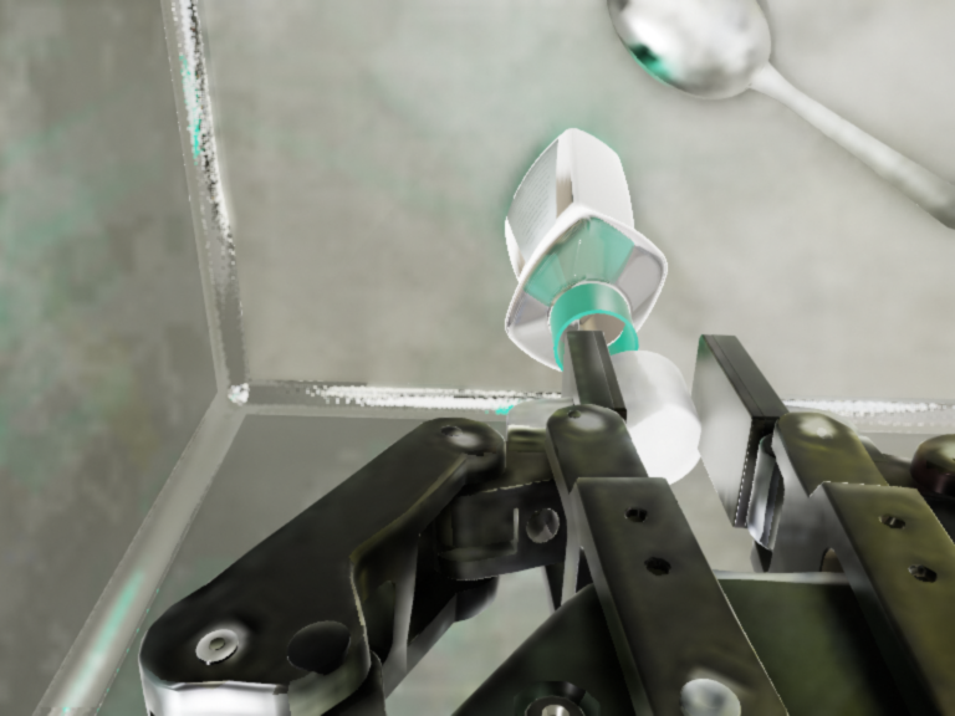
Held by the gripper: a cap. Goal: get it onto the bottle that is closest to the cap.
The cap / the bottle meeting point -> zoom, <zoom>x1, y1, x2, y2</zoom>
<zoom>500, 270, 750, 520</zoom>
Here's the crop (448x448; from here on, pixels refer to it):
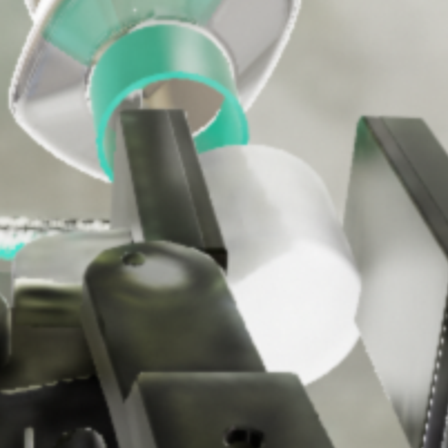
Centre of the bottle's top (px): (172, 140)
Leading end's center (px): (234, 225)
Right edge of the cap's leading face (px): (330, 200)
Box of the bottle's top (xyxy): [97, 72, 248, 205]
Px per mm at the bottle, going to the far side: 6.6
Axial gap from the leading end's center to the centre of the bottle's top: 21 mm
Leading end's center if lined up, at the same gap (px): (191, 223)
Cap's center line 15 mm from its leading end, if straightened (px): (253, 294)
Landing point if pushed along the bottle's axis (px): (211, 142)
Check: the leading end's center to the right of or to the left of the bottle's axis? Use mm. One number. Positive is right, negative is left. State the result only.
5
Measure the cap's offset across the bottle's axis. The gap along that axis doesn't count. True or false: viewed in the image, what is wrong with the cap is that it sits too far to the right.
True
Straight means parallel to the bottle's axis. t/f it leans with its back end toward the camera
false
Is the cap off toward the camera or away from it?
away
